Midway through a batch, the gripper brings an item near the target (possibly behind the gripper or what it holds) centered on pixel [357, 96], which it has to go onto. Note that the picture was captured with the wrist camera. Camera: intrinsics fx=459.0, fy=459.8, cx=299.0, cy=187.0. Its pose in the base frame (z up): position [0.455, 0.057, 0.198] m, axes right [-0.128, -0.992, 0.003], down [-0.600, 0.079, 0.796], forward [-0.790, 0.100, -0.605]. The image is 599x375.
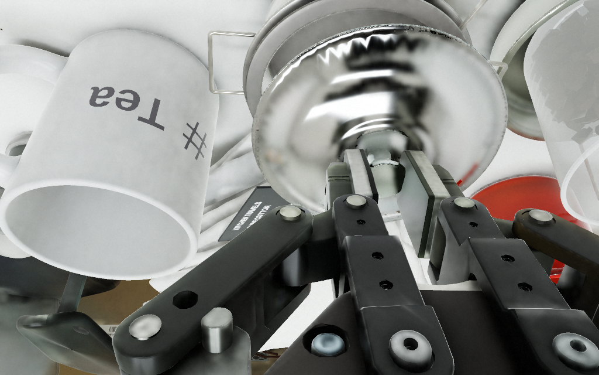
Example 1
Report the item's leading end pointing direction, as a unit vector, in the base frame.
[-0.12, 0.01, -0.99]
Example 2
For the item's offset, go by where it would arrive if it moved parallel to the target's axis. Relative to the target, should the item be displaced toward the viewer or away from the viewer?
Away from the viewer
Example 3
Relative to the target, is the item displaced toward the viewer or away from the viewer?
Toward the viewer
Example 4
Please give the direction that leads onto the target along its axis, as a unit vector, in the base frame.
[0.00, 0.00, -1.00]
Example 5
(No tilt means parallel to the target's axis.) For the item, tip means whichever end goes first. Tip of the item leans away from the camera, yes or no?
Yes
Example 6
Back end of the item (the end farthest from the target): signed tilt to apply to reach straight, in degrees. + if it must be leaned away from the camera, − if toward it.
7°
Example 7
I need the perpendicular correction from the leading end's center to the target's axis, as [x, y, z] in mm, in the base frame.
[-5.7, 5.0, 0.0]
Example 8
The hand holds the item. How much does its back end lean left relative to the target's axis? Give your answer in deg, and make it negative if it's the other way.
-1
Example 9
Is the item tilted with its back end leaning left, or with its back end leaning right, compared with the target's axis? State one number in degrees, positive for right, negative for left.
1
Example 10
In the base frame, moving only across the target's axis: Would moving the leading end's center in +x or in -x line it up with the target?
-x
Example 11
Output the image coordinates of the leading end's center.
(376, 142)
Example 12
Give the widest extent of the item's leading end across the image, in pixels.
258
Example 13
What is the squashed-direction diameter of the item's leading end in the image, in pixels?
195
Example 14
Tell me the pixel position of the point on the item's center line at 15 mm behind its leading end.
(381, 169)
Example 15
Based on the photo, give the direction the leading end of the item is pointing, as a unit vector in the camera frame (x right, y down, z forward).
[0.00, -0.72, 0.70]
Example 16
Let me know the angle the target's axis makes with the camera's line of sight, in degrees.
42
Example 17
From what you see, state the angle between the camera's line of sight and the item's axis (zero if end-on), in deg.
41
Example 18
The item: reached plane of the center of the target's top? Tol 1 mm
No
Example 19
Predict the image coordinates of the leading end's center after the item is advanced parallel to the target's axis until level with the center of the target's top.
(368, 85)
